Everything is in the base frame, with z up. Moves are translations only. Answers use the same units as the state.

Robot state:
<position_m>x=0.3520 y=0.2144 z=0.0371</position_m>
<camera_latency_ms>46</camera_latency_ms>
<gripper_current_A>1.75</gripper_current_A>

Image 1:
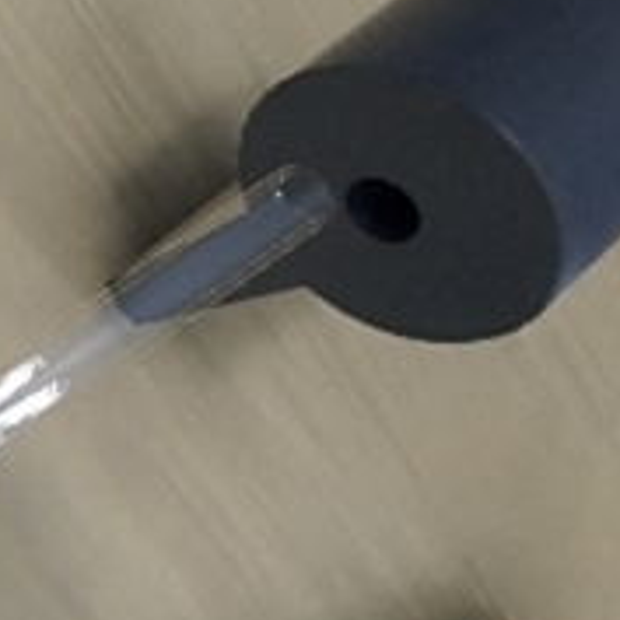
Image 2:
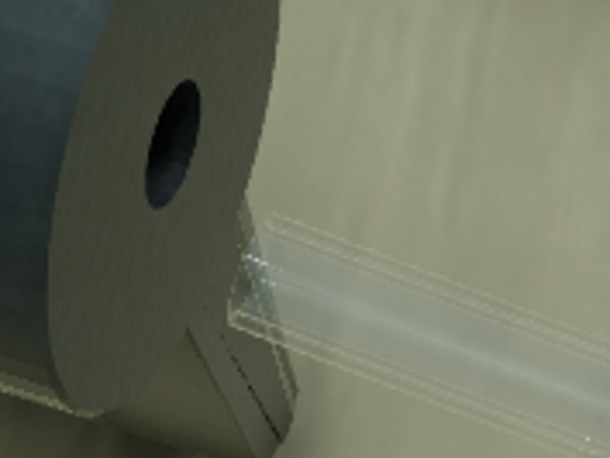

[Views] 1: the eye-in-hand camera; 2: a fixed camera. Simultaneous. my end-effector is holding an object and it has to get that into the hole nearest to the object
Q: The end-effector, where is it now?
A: x=0.3520 y=0.2144 z=0.0371
